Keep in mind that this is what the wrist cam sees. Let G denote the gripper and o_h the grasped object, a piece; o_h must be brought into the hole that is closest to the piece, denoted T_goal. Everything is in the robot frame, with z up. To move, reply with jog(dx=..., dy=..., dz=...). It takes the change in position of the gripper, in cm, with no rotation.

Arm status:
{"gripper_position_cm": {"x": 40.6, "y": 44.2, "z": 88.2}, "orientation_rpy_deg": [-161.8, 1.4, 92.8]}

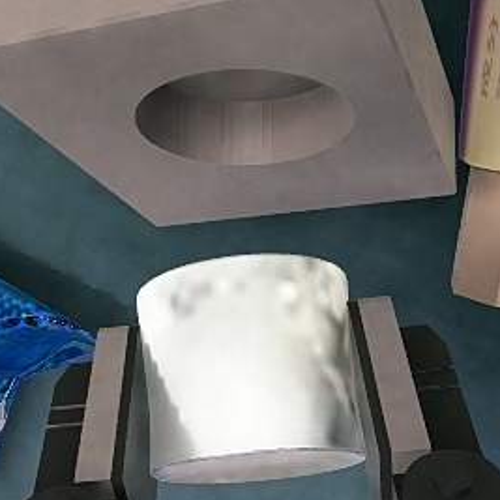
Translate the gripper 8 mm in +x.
jog(dx=0.8, dy=0.0, dz=0.0)
